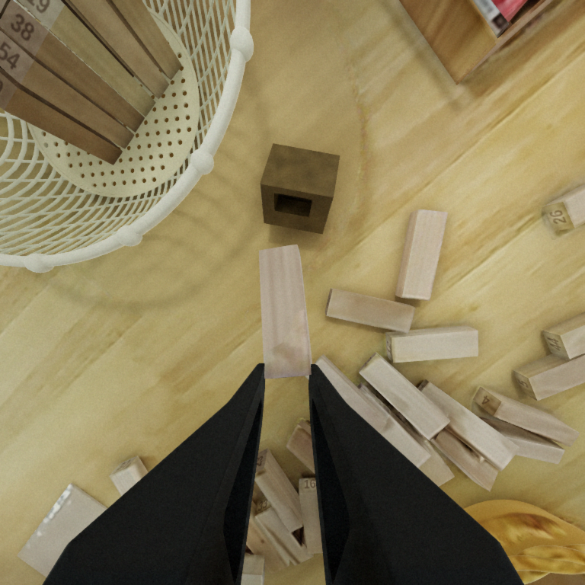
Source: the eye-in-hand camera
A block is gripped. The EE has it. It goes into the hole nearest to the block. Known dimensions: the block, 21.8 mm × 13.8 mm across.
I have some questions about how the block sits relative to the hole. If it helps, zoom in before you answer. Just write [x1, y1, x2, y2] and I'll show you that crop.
[110, 170, 380, 440]
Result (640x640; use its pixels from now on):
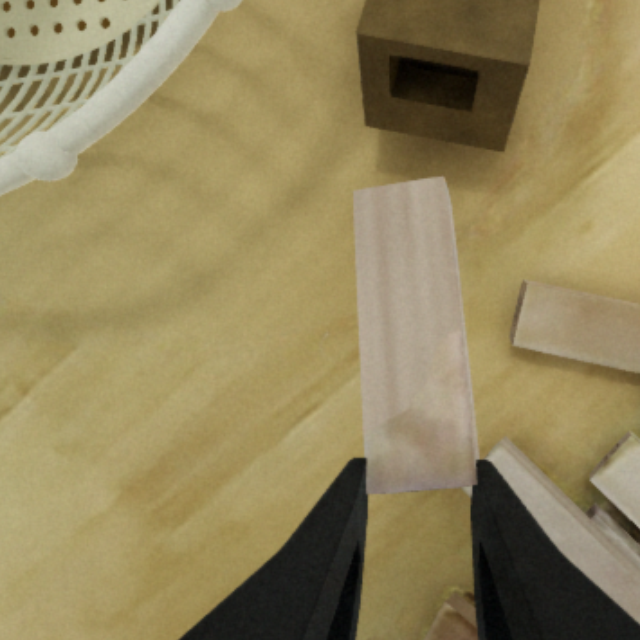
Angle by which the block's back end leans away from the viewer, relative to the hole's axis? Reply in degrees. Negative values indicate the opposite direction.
1
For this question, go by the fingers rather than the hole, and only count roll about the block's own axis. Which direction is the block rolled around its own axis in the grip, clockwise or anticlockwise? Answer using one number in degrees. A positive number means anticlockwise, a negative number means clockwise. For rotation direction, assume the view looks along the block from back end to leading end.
11
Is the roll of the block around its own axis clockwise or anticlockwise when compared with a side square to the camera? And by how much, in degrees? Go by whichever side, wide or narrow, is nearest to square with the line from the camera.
10° anticlockwise
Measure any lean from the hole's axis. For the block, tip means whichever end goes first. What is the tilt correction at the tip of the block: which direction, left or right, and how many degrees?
Right, 16°
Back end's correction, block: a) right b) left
b
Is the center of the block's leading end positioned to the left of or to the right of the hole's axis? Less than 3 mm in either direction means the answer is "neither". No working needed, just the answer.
neither
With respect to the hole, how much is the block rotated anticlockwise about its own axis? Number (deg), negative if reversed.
12
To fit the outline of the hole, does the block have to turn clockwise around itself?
Yes
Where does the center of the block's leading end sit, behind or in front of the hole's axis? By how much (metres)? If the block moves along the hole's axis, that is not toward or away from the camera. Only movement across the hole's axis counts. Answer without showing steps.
0.0004 m in front
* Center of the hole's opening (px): [432, 84]
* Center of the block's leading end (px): [403, 196]
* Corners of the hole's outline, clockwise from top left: [388, 54], [479, 71], [471, 112], [389, 96]
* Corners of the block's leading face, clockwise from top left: [352, 189], [444, 174], [451, 202], [368, 215]
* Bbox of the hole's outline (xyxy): [388, 54, 479, 112]
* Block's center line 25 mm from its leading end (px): [411, 294]
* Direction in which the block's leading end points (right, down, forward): [-0.09, -0.94, 0.32]
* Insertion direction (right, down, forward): [0.18, -0.91, 0.37]
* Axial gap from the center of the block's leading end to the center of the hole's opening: 0.0354 m
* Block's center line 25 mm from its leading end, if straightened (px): [381, 290]
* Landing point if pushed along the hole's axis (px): [431, 83]
